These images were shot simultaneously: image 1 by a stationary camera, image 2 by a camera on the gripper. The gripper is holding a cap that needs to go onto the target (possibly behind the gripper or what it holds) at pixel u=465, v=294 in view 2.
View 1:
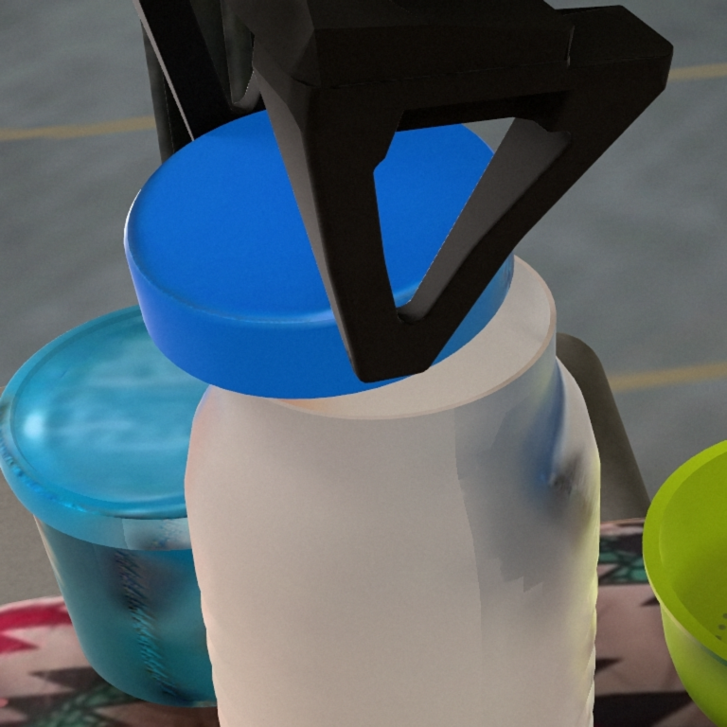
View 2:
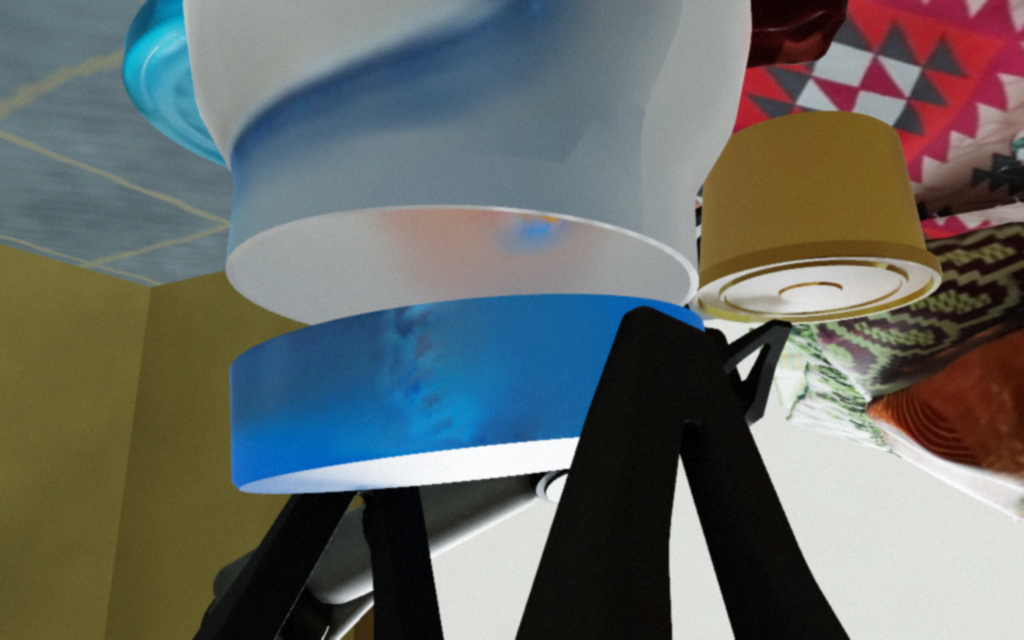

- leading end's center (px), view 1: [326, 271]
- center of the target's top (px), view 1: [381, 314]
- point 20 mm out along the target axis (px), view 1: [376, 232]
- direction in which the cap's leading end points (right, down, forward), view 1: [0.12, 0.75, 0.65]
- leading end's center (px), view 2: [471, 360]
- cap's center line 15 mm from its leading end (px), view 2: [480, 449]
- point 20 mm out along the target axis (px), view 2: [462, 421]
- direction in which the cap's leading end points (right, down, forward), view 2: [-0.11, -0.96, 0.24]
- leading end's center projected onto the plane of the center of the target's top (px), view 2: [472, 314]
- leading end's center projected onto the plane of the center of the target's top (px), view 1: [329, 304]

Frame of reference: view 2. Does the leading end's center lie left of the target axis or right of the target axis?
right

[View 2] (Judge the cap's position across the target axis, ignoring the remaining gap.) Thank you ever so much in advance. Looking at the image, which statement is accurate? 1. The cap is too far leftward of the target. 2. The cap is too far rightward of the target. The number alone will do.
2

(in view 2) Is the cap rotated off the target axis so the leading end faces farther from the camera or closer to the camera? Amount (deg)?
0 degrees

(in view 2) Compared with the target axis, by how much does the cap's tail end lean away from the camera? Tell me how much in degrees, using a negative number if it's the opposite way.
0

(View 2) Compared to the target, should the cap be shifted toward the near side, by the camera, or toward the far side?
Toward the near side, 12.1 mm.

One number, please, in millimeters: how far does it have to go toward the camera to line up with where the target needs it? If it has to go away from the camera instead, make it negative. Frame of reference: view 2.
+12.1 mm
